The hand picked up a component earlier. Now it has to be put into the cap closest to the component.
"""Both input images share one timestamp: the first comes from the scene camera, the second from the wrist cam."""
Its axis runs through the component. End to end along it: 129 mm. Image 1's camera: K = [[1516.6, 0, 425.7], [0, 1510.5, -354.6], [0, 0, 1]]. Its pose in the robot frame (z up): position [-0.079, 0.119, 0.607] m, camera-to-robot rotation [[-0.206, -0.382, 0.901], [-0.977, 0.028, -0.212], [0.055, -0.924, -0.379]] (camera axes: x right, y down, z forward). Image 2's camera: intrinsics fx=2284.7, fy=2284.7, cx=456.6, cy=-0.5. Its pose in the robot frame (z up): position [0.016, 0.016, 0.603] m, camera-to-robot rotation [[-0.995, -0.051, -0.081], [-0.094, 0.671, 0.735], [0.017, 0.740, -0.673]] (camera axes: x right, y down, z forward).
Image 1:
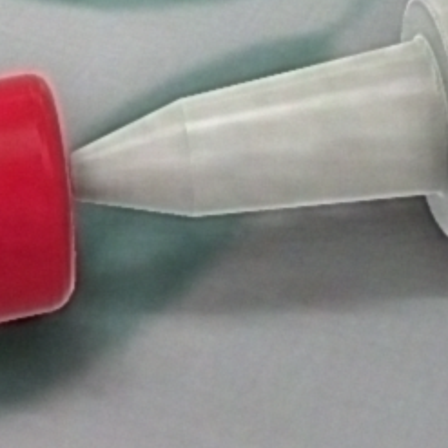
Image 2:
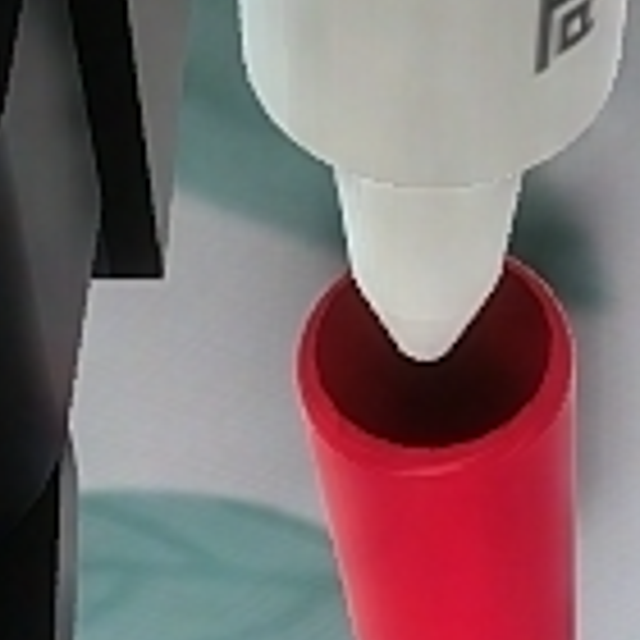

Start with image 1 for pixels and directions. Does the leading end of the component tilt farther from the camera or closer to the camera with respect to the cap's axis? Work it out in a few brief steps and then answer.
Leading end at (69, 177)
20 mm back along its center line: (351, 128)
If it were straight, that would be at (345, 120)
The difference has a component of 5.6 px closer to the camera
At about 3.52 px/mm, that's 5.6 / 3.52 = 1.6 mm
Its back end leans asin(1.6 / 20) = 5° that way, so its leading end points farther from the camera
Answer: Farther

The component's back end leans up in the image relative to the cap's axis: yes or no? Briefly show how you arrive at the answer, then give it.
Leading end at (69, 177)
20 mm back along its center line: (351, 128)
If it were straight, that would be at (345, 120)
The difference has a component of 8.7 px down in the image
At about 14.22 px/mm, that's 8.7 / 14.22 = 0.6 mm
Its back end leans asin(0.6 / 20) = 2° that way, so its leading end points up in the image
Answer: No
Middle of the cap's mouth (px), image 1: (59, 184)
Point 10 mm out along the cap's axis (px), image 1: (202, 155)
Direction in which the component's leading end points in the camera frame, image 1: [-0.96, 0.09, -0.26]
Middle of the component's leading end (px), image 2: (424, 338)
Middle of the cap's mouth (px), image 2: (433, 344)
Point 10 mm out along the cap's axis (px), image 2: (420, 237)
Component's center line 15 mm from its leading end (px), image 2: (428, 179)
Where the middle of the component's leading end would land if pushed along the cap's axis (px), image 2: (425, 346)
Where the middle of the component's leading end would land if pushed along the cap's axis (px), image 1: (58, 179)

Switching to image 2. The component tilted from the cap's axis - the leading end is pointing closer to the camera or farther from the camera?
Farther
